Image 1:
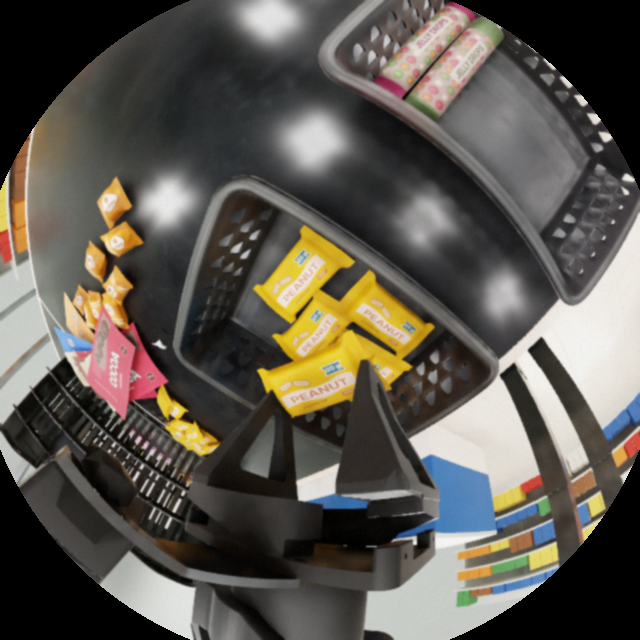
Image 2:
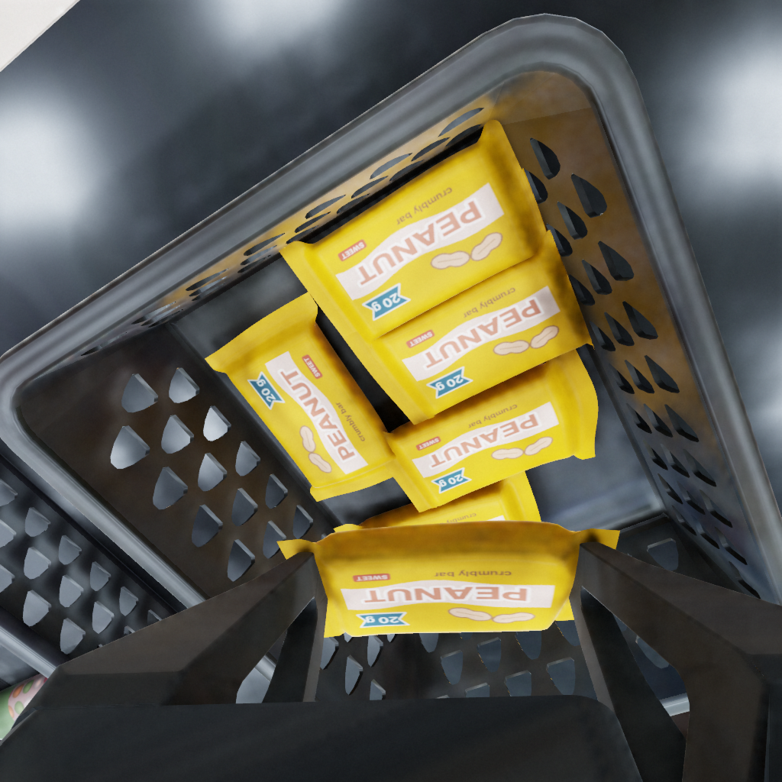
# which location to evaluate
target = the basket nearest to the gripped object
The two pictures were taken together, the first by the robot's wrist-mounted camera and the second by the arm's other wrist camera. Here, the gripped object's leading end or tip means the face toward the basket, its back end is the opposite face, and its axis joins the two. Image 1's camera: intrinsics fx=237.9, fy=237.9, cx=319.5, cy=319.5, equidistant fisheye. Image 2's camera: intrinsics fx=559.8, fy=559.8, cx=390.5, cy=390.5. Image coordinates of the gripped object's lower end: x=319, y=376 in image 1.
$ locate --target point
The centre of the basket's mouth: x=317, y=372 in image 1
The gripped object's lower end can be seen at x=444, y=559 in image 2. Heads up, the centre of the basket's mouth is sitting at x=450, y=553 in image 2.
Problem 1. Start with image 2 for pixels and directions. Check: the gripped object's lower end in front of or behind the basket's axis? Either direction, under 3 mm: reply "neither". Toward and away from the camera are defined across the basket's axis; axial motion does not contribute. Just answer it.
neither
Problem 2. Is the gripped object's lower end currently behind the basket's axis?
No
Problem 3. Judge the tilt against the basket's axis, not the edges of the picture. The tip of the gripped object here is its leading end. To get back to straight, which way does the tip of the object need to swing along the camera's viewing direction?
Away from the camera
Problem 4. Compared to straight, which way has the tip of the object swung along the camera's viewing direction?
Toward the camera
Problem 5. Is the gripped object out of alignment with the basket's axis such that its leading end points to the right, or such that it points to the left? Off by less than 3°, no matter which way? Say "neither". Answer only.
neither
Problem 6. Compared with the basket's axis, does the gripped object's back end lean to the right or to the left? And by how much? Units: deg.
Left, 1°
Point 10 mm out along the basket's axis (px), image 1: x=314, y=383
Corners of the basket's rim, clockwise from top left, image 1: x=230, y=181, x=496, y=373, x=361, y=457, x=177, y=357
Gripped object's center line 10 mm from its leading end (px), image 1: x=315, y=386
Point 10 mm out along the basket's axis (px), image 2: x=453, y=583
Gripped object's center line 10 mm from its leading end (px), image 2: x=446, y=594
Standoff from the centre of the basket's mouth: 0.32 cm
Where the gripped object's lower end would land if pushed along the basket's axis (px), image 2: x=444, y=550
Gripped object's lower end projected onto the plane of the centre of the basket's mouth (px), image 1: x=320, y=372
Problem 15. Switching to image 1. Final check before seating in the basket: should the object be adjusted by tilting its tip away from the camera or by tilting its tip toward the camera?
It should be adjusted by tilting its tip 7° toward the camera.
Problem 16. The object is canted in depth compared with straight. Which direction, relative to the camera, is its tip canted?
Away from the camera
